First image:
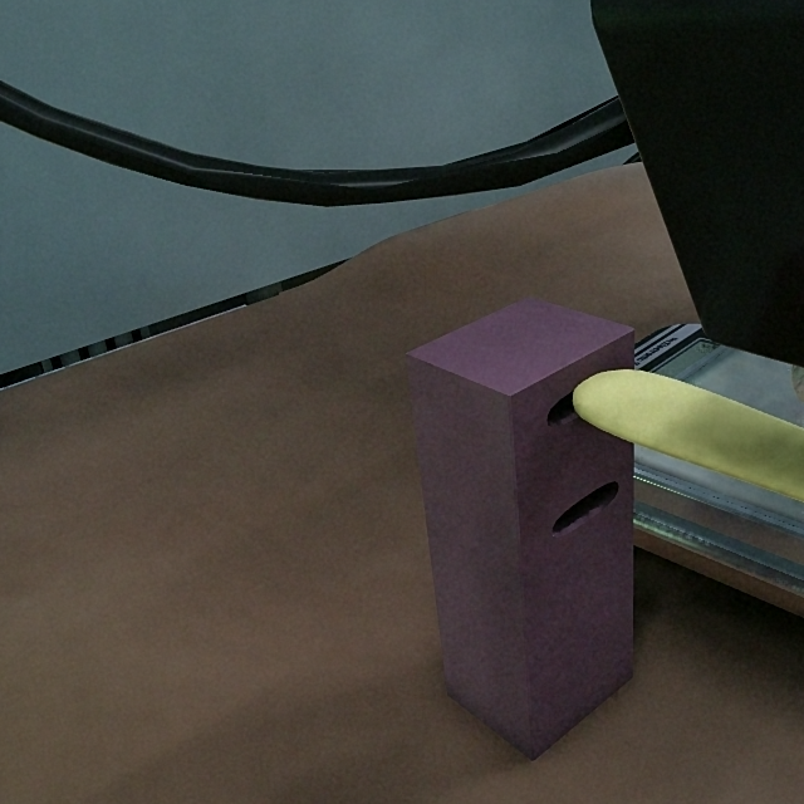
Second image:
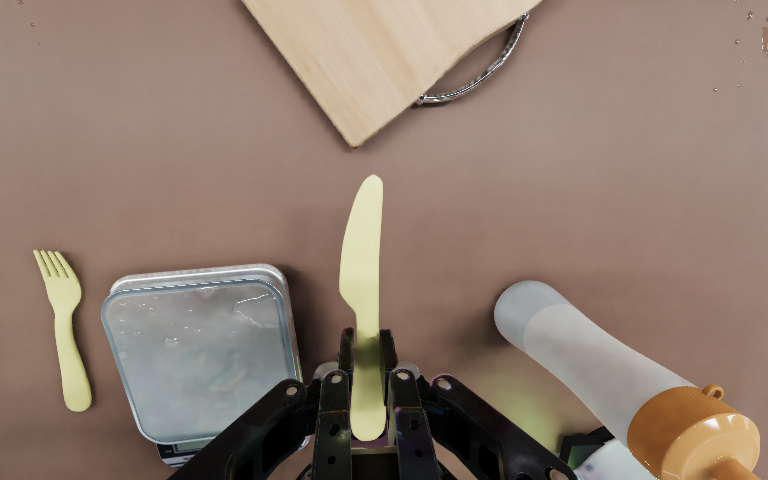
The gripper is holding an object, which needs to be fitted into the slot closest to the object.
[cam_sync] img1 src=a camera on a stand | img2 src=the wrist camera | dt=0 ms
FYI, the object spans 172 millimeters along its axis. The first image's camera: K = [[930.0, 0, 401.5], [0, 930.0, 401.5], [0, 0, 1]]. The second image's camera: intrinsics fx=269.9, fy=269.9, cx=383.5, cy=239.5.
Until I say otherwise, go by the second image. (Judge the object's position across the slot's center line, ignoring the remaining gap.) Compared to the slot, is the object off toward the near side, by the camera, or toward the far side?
Toward the near side, 3.7 mm.
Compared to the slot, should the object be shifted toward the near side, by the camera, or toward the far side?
Toward the far side, 3.7 mm.
